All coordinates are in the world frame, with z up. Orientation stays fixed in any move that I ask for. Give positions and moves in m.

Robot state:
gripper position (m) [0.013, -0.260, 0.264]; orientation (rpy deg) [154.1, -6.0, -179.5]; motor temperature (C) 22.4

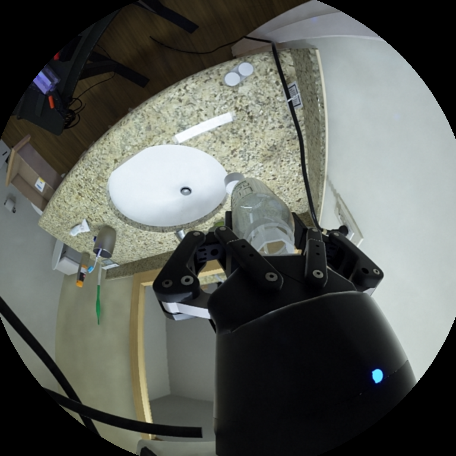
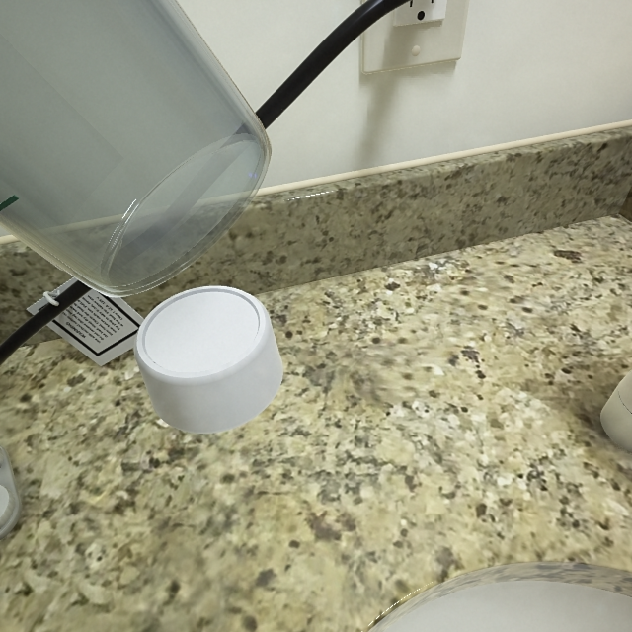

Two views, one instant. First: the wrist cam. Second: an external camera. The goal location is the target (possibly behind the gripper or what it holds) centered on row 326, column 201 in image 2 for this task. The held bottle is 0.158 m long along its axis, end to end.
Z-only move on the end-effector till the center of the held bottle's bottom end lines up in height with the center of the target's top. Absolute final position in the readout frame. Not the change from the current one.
[0.013, -0.260, 0.243]
